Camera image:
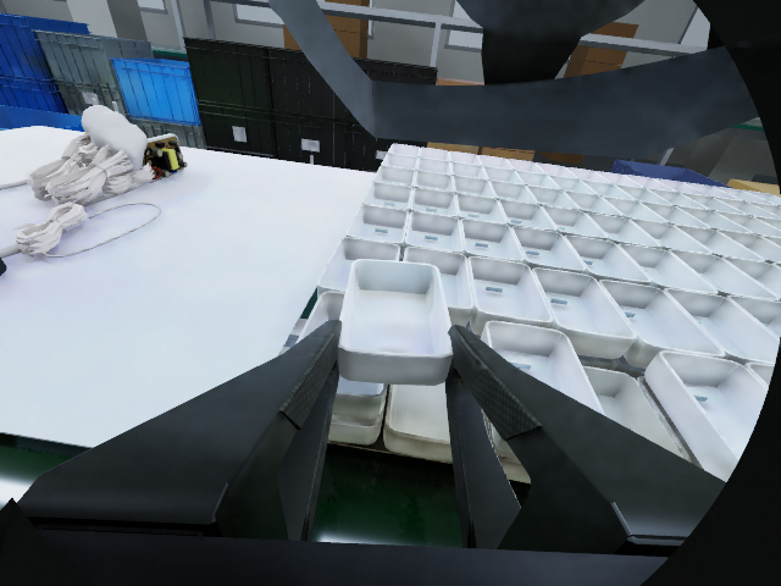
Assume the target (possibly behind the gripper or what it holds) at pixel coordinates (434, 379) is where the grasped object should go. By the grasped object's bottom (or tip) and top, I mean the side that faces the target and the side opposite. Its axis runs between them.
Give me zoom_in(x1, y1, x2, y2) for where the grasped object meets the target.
zoom_in(220, 200, 550, 530)
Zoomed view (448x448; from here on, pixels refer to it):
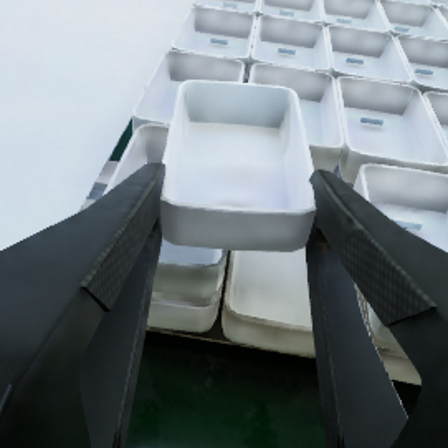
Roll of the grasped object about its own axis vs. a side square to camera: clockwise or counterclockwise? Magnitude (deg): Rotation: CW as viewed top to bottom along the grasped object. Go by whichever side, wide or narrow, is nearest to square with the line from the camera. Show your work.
Across its bottom, its midline runs from [177, 177] to [289, 184]
Square to the camera, that would run from [177, 174] to [289, 187]
So it's rolled about 4° counterclockwise
So: Counterclockwise, 4°
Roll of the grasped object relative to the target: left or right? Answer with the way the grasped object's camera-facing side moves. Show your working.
Across its bottom, its midline runs from [177, 177] to [289, 184]
Matched to the target, that would run from [178, 173] to [289, 188]
So it's rolled about 6° right
So: Right
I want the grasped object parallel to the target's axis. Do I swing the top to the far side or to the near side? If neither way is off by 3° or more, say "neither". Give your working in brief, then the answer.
If it were straight, the grasped object would be seen about 48° from end-on
It's seen about 48° from end-on
Its top leans 48 - 48 = 0°
So: neither
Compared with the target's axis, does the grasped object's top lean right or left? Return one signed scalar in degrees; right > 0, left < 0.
-1
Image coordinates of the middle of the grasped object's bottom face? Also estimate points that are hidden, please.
[233, 181]
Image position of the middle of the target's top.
[291, 243]
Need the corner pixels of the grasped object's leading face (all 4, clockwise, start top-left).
[185, 125], [281, 132], [299, 258], [165, 249]
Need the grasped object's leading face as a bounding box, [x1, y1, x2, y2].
[165, 125, 299, 258]
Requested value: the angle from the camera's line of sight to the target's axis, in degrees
42°
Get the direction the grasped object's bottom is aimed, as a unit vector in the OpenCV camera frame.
[-0.08, 0.82, 0.57]
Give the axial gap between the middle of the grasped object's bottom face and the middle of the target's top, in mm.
22.5 mm
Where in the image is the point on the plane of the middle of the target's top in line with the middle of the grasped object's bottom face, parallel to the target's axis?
[226, 231]
